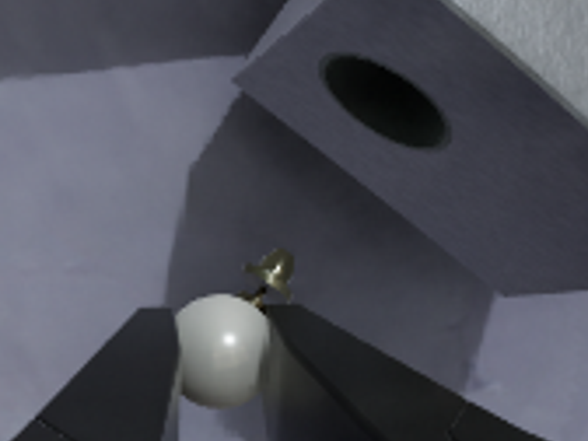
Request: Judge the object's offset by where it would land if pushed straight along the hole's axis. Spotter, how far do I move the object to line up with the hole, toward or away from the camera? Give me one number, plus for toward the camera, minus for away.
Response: +2.7 mm
